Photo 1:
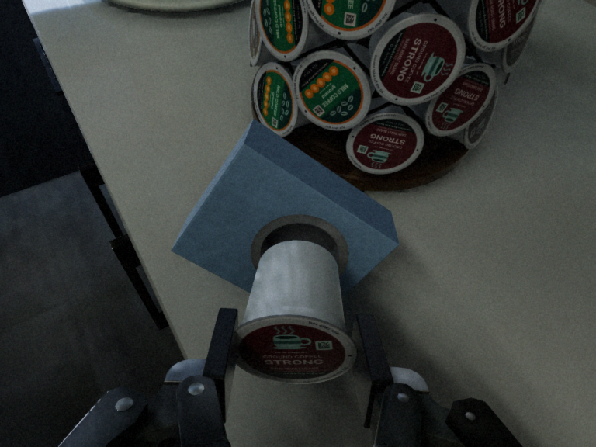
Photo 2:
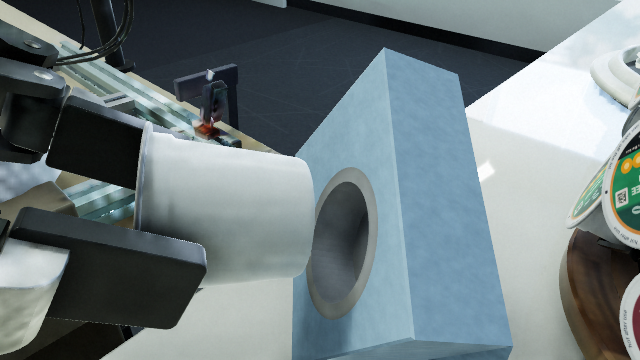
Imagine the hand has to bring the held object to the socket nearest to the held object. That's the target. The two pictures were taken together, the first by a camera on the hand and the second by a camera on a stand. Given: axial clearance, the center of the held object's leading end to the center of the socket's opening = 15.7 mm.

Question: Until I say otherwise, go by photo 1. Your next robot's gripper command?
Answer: Tilt the held object's back end 10° toward the camera, pivoting on its leading end. Shift the held object 6.5 mm away from the camera. Then push it straight in.

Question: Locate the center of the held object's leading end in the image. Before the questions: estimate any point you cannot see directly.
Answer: (298, 266)

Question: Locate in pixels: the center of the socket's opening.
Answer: (299, 255)

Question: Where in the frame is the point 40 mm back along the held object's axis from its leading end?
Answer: (292, 343)

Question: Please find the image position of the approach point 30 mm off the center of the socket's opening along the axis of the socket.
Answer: (296, 298)

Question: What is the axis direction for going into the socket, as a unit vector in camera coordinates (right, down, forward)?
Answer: [0.05, -0.56, 0.83]

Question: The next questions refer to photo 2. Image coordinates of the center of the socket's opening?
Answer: (336, 241)

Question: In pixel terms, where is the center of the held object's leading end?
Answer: (298, 217)

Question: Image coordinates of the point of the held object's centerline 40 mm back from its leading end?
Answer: (159, 213)

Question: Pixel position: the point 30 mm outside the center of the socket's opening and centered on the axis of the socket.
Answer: (247, 227)

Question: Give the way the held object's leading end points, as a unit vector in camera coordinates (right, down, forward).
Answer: [0.95, 0.05, 0.31]

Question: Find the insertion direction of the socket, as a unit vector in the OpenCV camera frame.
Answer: [0.90, 0.19, 0.39]

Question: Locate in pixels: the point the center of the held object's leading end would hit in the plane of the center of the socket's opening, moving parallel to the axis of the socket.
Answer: (344, 225)

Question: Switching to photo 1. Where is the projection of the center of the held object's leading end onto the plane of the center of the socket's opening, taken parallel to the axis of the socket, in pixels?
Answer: (299, 245)

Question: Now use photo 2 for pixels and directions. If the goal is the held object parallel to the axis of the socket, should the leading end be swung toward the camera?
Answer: No

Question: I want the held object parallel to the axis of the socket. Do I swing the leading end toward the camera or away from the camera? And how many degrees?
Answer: Away, 6°
